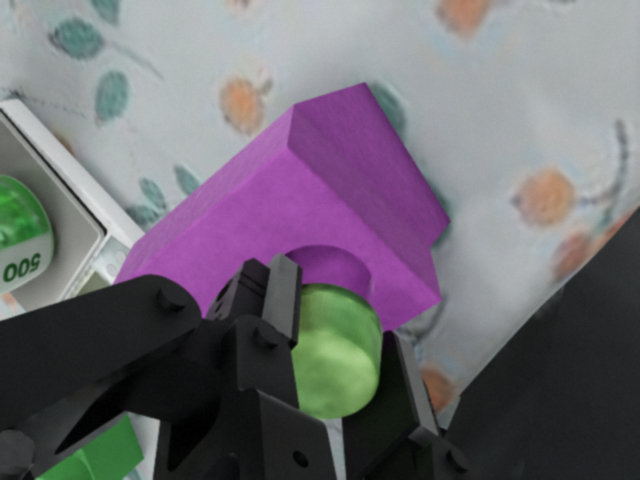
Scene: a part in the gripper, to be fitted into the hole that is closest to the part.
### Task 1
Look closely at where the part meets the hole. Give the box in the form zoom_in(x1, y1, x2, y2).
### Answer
zoom_in(110, 110, 460, 460)
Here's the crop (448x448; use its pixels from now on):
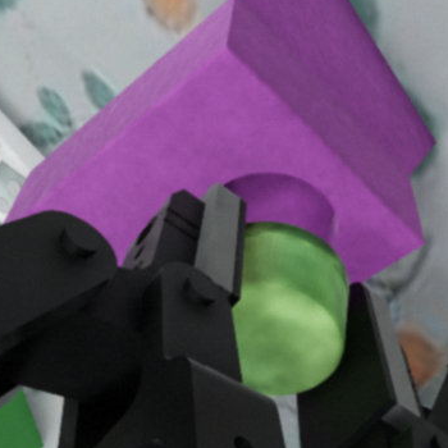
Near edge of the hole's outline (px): (270, 172)
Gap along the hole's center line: 33 mm
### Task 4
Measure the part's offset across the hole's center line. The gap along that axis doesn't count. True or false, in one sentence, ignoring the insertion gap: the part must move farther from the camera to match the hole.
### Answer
True, it must move farther from the camera.
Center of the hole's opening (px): (268, 229)
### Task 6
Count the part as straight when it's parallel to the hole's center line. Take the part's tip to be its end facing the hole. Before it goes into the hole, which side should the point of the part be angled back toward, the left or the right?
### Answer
It should be angled back toward the left.
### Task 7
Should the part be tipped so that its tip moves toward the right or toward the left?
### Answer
Its tip should move toward the left.
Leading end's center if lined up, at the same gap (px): (264, 328)
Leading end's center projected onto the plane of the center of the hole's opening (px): (275, 186)
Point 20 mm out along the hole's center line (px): (266, 285)
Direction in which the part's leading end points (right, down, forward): [0.12, -0.54, 0.83]
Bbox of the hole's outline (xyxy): [199, 172, 337, 281]
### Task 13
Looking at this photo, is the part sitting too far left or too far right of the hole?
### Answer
It's sitting too far right.
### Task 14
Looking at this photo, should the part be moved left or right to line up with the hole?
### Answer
It should be moved left.
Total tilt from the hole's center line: 6°
